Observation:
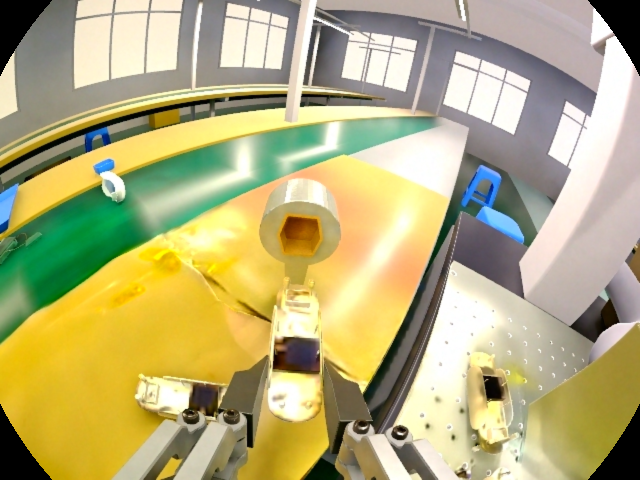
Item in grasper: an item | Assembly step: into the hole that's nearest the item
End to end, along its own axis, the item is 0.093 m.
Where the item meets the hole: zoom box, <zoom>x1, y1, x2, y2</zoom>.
<zoom>110, 110, 480, 480</zoom>
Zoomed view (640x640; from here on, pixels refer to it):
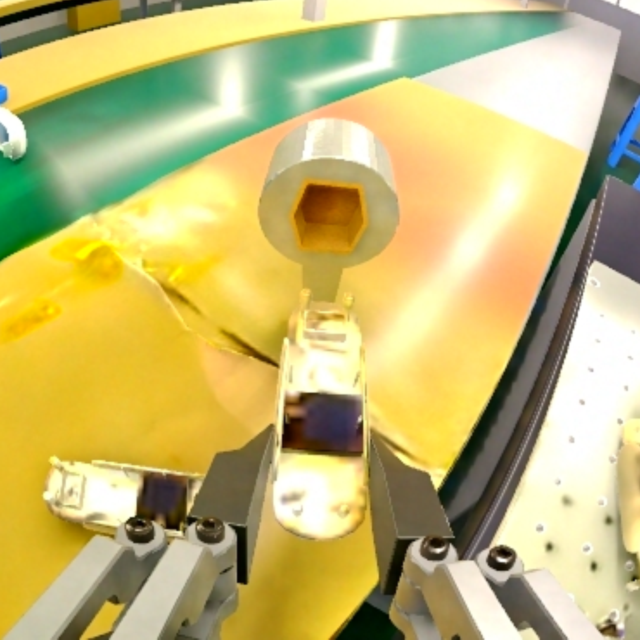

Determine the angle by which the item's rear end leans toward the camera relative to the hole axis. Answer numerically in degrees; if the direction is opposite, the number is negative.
-2

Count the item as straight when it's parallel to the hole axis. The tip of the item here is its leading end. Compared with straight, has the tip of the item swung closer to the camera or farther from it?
closer

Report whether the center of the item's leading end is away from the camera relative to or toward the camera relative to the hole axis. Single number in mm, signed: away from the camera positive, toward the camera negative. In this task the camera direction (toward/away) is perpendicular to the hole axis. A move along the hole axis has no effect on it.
22.0

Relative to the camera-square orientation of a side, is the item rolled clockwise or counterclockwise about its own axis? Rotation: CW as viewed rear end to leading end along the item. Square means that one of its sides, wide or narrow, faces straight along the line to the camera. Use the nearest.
Clockwise

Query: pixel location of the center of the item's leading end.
(325, 303)

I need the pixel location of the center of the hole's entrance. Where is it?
(328, 219)

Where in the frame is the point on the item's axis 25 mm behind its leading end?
(323, 354)

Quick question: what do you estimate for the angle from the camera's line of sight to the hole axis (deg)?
37°

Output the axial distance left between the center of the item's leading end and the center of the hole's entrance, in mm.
27.5 mm

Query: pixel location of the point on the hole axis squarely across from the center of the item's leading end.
(326, 264)

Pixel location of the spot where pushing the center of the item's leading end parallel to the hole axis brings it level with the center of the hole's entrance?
(326, 257)
